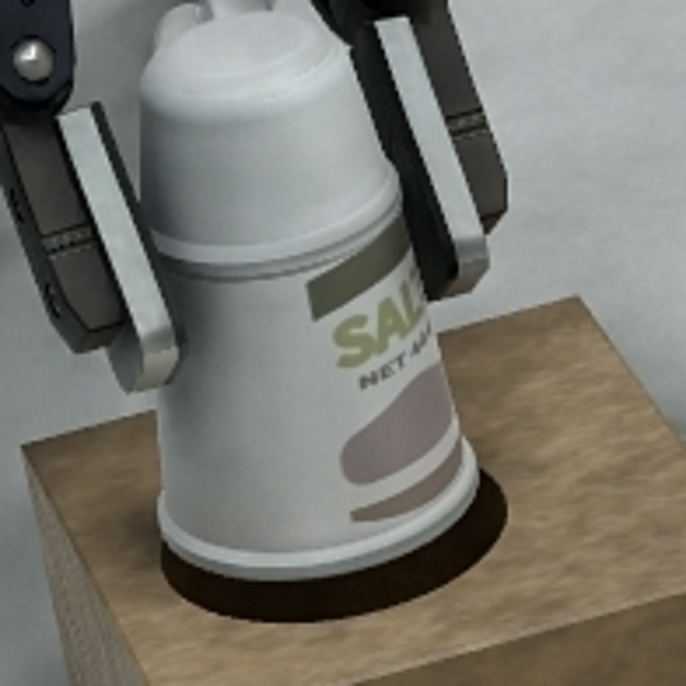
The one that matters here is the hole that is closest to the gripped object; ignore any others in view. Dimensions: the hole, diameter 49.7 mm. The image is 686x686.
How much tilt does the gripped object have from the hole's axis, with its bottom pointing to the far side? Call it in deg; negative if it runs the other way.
0
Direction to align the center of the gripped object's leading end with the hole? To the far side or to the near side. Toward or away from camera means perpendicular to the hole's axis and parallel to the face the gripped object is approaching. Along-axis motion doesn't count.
Near side
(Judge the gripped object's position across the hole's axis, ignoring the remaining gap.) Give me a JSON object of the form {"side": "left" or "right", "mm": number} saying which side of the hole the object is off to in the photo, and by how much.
{"side": "left", "mm": 1}
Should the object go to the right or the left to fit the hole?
It should go to the right.
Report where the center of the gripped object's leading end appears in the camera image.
(319, 501)
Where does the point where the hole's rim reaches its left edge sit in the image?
(160, 564)
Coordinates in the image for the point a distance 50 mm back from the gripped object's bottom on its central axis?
(264, 187)
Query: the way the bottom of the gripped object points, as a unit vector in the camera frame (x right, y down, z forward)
[0.16, 0.86, 0.49]
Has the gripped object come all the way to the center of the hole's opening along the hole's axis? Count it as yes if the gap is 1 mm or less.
No
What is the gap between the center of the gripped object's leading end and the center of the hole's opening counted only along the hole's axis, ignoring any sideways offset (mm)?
3 mm
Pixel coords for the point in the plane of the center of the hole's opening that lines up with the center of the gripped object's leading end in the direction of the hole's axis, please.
(322, 520)
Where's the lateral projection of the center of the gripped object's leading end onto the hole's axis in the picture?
(330, 514)
